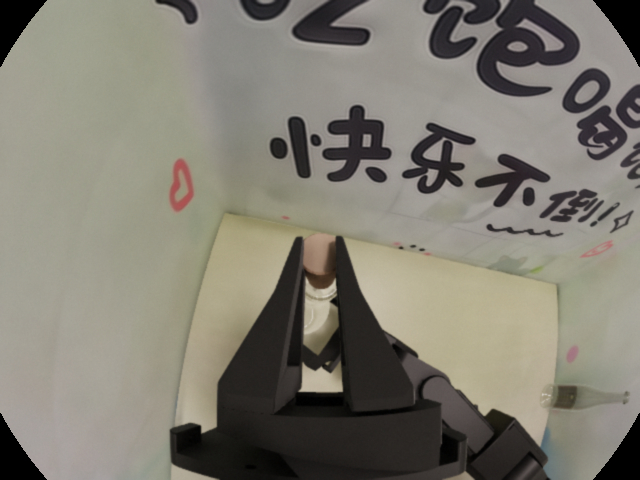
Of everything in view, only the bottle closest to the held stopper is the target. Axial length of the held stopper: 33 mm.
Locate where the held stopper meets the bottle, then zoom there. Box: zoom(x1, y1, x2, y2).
zoom(260, 210, 360, 310)
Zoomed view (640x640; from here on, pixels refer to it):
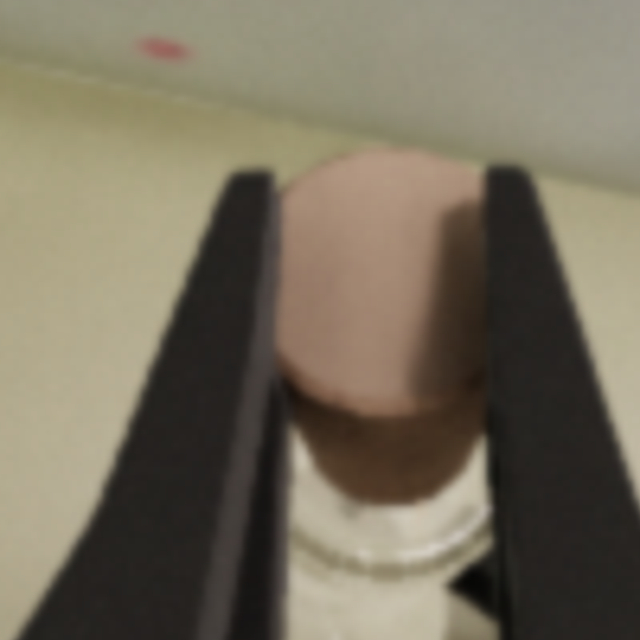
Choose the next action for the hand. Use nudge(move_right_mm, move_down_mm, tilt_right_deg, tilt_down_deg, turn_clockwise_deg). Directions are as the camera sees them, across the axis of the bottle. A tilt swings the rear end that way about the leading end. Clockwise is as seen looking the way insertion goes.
nudge(0.2, 0.3, 8, 8, 0)
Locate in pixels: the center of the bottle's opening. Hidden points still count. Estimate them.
(388, 435)
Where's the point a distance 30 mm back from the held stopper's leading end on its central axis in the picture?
(389, 290)
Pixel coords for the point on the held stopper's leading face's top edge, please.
(390, 344)
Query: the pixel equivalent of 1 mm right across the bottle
10.3
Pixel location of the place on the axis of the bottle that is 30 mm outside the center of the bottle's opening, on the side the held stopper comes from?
(439, 357)
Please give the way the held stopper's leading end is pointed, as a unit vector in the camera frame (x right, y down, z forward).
[0.01, 0.49, 0.87]
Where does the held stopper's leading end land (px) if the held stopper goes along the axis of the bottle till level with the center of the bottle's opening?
(387, 432)
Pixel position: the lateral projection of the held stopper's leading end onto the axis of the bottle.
(392, 429)
